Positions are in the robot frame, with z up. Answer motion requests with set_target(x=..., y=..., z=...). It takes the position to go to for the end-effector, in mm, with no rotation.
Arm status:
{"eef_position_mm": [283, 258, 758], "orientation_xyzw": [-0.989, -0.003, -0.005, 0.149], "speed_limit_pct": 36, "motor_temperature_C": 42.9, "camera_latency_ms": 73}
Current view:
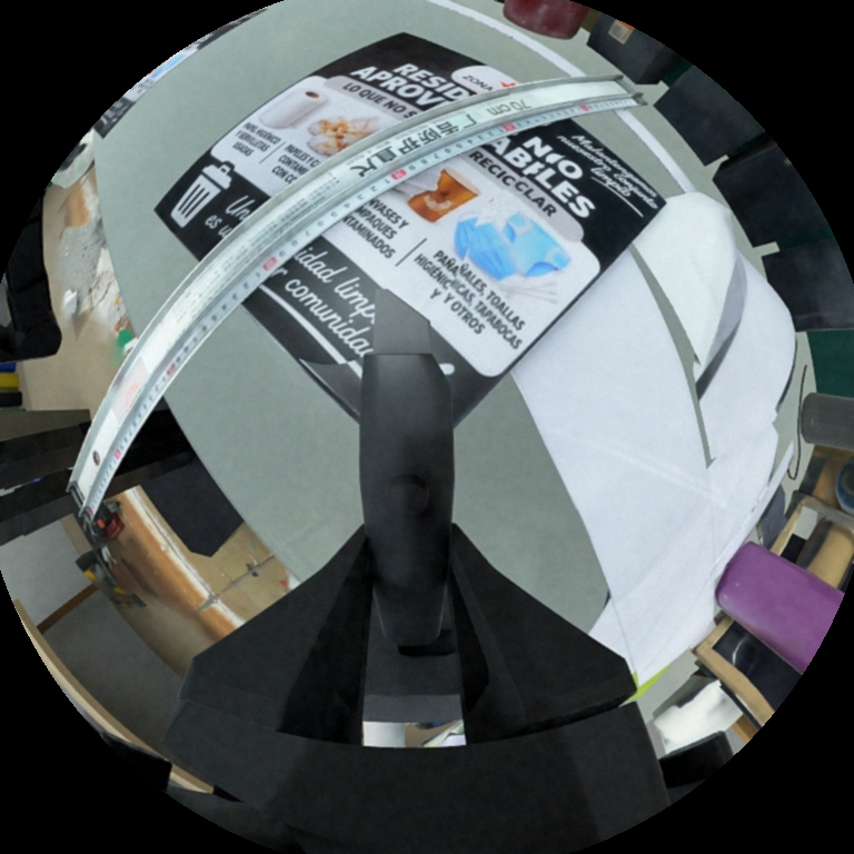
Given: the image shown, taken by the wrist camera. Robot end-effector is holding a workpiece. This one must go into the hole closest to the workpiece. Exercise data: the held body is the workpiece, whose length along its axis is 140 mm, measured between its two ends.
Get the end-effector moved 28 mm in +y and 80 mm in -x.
set_target(x=203, y=286, z=758)
